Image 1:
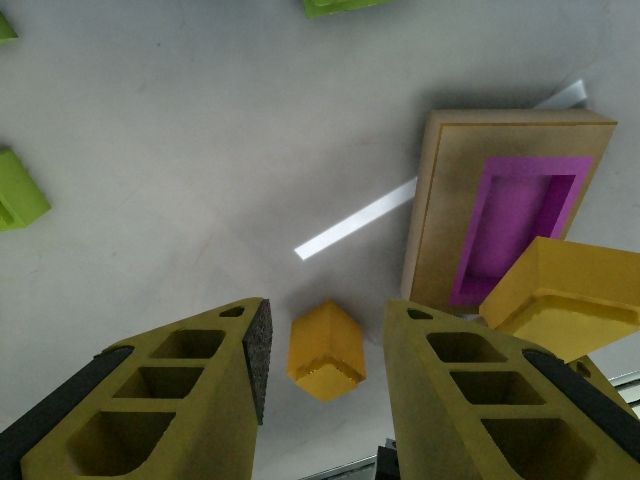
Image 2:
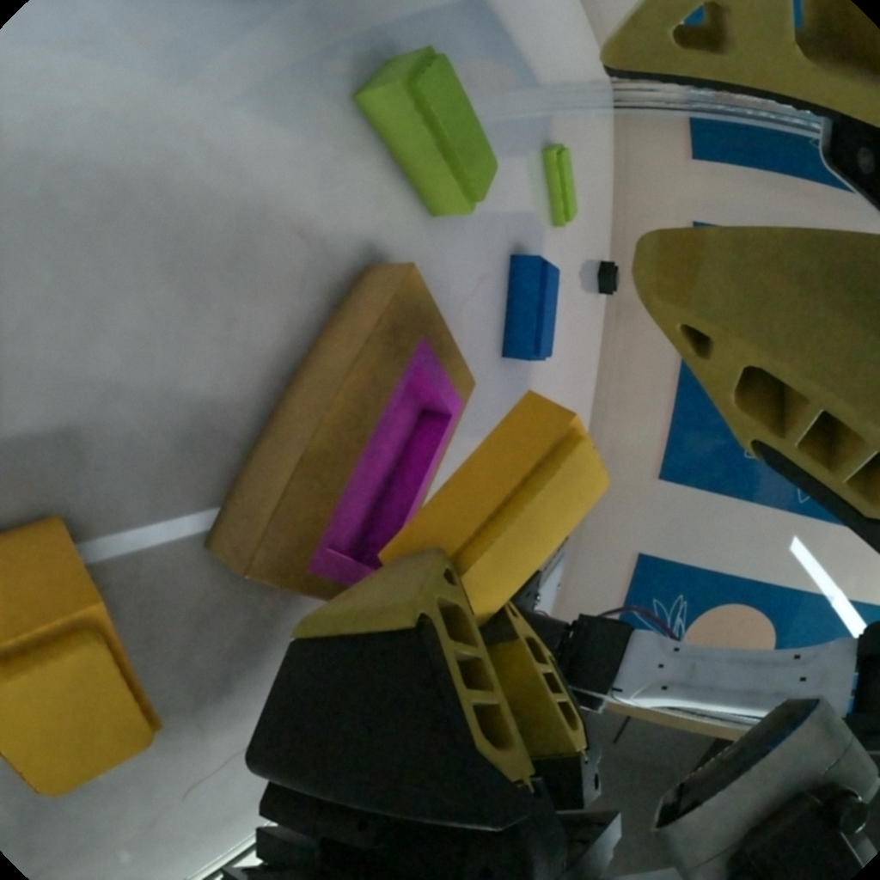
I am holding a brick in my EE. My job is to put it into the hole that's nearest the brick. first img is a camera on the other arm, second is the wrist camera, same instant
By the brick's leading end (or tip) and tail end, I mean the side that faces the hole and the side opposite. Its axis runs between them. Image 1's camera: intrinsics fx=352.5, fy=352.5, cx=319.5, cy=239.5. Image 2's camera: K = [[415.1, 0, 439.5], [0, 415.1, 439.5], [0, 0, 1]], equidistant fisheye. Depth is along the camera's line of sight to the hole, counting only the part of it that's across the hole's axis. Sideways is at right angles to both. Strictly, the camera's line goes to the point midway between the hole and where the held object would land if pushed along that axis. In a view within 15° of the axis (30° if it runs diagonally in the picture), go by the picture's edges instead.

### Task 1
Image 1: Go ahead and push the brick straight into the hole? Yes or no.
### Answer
No. Swing the brick's tail end 28° to the right and 8° toward the viewer, pivoting on its leading end. Then guide it straight in.
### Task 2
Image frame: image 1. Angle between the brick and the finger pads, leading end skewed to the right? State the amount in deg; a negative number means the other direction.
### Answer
1
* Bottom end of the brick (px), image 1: (545, 286)
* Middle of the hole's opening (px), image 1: (510, 241)
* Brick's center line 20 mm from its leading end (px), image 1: (548, 334)
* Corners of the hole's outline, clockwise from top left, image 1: (492, 175), (576, 174), (525, 294), (458, 294)
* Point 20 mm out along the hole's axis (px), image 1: (531, 268)
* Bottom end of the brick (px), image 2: (481, 497)
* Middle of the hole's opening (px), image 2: (398, 472)
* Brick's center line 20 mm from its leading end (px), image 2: (522, 534)
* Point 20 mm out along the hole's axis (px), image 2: (450, 487)
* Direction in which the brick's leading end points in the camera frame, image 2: [-0.49, -0.41, 0.76]
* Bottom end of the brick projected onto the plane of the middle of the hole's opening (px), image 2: (398, 473)
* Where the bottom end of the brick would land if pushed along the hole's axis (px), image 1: (511, 241)
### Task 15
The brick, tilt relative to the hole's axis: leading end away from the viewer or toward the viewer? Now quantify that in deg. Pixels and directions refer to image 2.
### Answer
Away, 22°
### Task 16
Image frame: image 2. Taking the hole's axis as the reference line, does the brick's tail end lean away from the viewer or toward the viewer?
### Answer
Toward
